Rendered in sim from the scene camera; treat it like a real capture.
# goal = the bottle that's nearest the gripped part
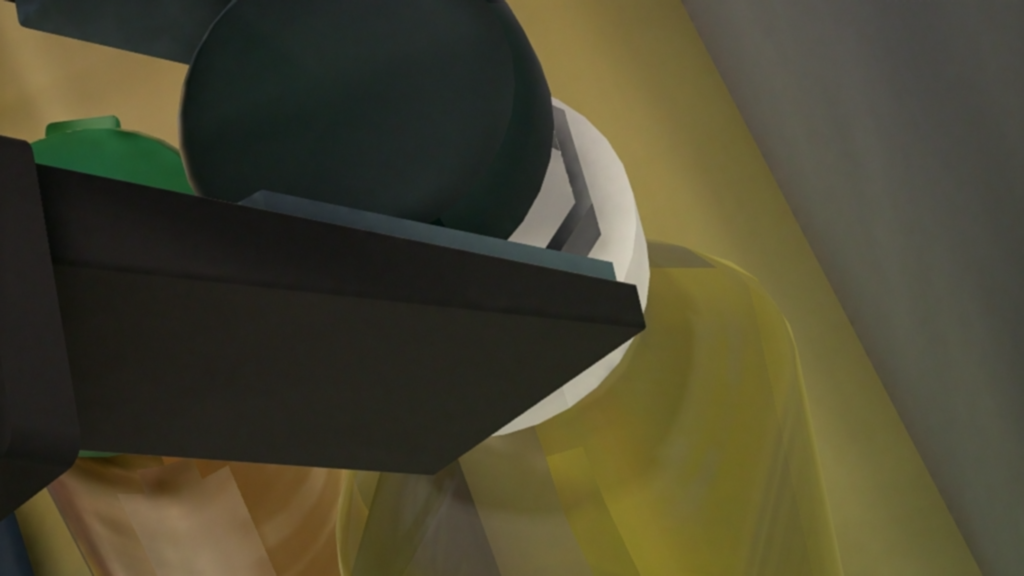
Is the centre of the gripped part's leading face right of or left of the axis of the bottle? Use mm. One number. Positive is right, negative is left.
-4.2
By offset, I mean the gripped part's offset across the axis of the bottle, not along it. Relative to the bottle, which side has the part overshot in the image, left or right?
Left
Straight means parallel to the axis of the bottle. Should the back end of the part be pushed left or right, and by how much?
Right, 5°
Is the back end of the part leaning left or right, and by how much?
Left, 5°
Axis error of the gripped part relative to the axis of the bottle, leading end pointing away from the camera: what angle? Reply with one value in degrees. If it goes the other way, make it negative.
5
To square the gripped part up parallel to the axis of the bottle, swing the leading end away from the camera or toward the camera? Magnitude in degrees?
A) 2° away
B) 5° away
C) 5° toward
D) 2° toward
C
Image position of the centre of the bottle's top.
(444, 196)
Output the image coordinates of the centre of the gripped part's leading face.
(375, 140)
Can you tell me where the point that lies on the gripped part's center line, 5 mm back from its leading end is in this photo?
(361, 115)
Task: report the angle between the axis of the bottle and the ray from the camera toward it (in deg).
33°
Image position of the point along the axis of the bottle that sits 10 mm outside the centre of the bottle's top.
(424, 137)
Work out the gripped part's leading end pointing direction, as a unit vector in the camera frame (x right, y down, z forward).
[0.21, 0.40, 0.89]
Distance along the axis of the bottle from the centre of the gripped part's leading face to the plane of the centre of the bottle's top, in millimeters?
11.6 mm
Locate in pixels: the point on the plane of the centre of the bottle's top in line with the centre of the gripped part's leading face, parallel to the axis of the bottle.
(399, 208)
